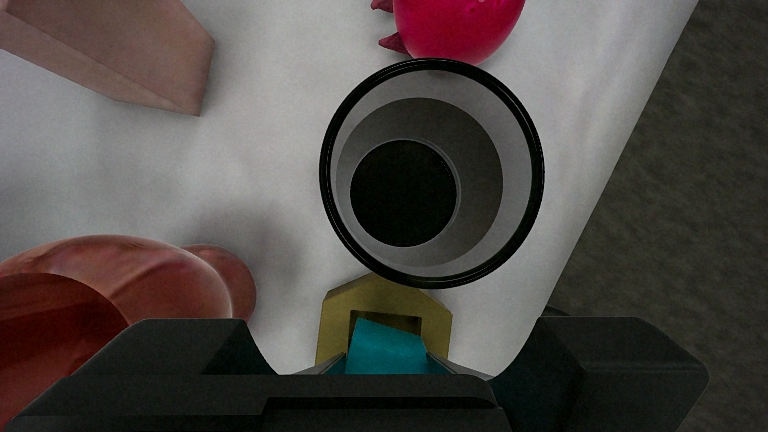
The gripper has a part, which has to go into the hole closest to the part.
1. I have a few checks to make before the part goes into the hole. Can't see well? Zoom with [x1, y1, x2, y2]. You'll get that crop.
[280, 270, 430, 420]
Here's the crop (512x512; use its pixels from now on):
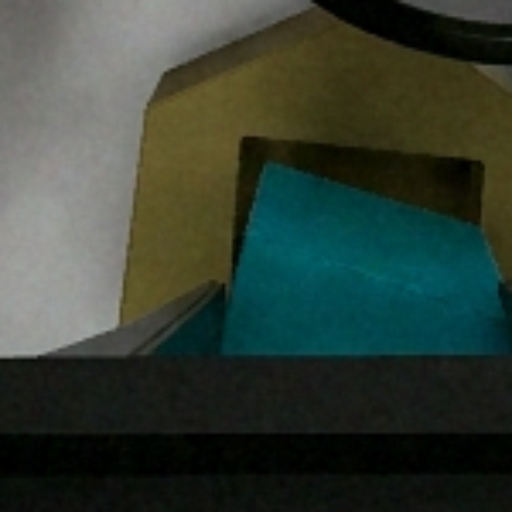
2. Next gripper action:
Swing the part's rear end 4° away from the camera, pivoting on its leading end. Roll it 11° counterclockwise, as seen from its rear end. Move the part 2.1 mm right and 4.6 mm towards the camera. Then push it straight in.
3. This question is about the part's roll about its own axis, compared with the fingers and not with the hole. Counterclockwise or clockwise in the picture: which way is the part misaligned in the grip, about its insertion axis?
clockwise
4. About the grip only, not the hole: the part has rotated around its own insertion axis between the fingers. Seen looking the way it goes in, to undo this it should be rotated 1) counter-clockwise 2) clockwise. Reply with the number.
1
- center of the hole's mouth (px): [355, 261]
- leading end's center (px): [348, 295]
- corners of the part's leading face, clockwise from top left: [266, 157], [492, 228], [431, 435], [201, 363]
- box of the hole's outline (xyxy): [213, 135, 494, 385]
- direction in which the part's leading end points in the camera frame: [-0.04, 0.08, 1.00]
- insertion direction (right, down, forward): [-0.06, 0.00, 1.00]
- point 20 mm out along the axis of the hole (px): [362, 318]
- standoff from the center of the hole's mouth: 3.4 mm
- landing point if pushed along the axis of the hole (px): [347, 286]
